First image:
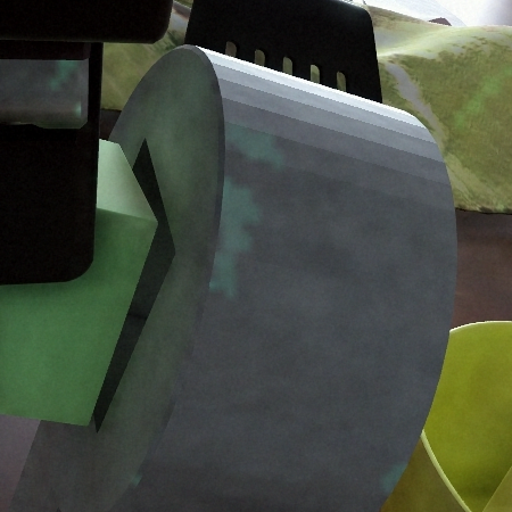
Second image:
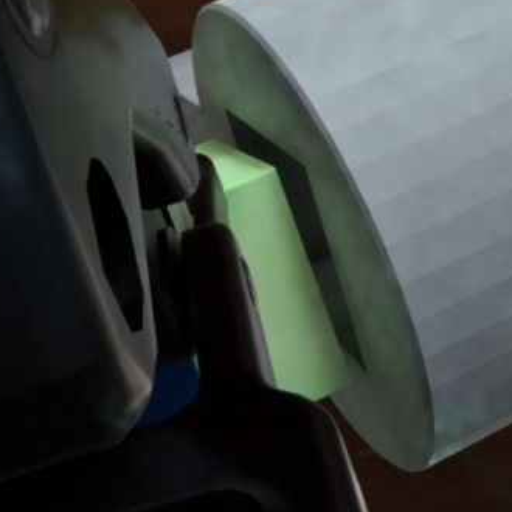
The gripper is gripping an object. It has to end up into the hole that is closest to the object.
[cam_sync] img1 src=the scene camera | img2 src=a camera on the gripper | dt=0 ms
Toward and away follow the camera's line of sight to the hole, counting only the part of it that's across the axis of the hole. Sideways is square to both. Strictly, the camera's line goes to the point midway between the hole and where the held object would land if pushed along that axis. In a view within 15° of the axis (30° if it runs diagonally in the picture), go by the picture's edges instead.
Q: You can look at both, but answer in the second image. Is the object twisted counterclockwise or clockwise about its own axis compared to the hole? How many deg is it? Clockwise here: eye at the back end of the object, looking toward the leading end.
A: Counterclockwise, 10°

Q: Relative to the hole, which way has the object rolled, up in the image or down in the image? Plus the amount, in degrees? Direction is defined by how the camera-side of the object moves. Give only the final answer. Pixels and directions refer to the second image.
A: Up, 10°

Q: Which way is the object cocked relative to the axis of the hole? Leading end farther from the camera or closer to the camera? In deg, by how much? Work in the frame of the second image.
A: 0°
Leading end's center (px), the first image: (104, 278)
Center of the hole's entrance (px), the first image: (121, 280)
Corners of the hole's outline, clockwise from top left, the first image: (145, 136), (176, 252), (96, 435), (77, 304)
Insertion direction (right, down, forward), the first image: [0.85, 0.22, 0.48]
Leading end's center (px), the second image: (276, 248)
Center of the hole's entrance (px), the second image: (289, 229)
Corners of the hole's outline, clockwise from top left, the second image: (224, 106), (304, 166), (367, 374), (278, 277)
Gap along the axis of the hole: 3.1 mm
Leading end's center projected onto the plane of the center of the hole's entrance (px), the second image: (294, 240)
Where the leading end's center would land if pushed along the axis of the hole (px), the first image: (124, 282)

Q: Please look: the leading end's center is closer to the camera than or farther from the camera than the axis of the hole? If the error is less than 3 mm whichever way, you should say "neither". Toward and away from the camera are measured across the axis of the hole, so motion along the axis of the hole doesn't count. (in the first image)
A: neither

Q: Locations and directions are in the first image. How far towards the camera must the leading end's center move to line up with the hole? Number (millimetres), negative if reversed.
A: -1.8

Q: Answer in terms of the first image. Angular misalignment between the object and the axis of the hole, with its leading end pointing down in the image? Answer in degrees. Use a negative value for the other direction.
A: 0
